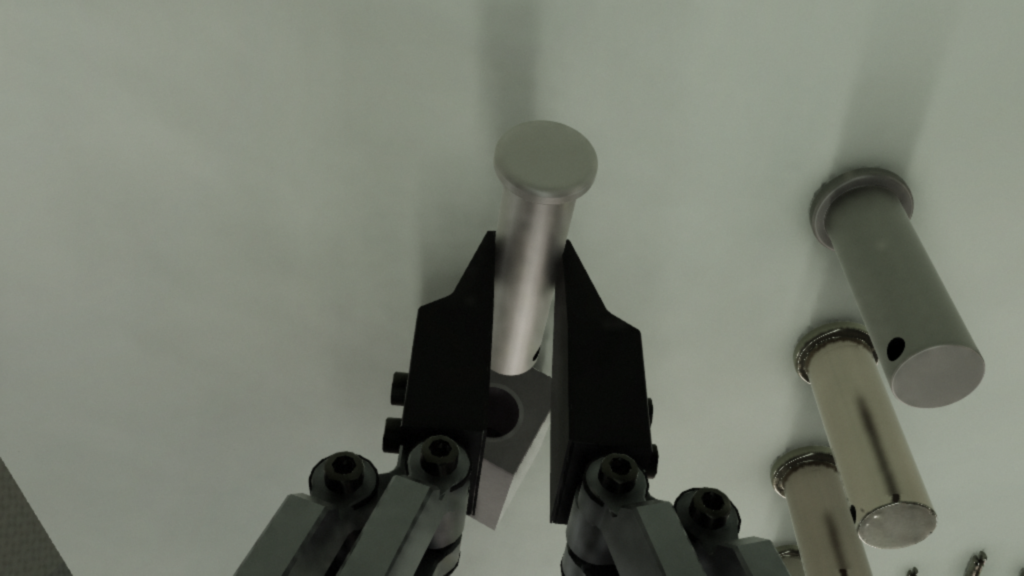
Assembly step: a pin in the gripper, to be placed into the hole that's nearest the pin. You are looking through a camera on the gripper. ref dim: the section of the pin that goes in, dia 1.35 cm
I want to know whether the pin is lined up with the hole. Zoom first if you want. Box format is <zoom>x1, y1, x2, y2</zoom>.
<zoom>370, 170, 720, 520</zoom>
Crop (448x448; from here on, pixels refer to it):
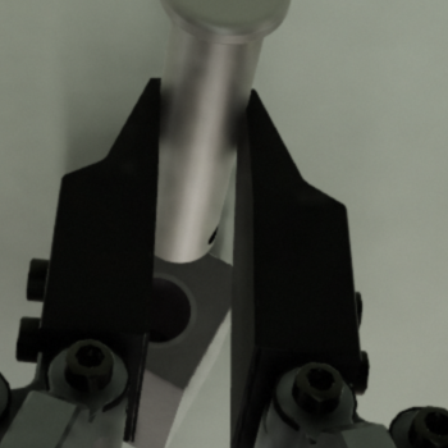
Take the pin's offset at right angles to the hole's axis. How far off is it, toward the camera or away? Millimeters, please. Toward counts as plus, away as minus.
-0.6 mm
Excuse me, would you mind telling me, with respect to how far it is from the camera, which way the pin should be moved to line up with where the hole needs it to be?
Nearer the camera
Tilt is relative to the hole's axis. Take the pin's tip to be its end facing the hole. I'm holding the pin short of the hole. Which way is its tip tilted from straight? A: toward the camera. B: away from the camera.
A
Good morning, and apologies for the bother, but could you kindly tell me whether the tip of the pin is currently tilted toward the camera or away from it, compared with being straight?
Toward
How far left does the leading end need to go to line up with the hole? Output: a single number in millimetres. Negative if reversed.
0.4
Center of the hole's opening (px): [156, 309]
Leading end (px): [177, 231]
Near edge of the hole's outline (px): [148, 341]
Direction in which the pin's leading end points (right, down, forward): [-0.11, 0.59, 0.80]
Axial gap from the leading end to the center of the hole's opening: 35.2 mm
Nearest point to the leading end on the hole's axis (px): [174, 233]
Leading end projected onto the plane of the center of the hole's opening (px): [158, 307]
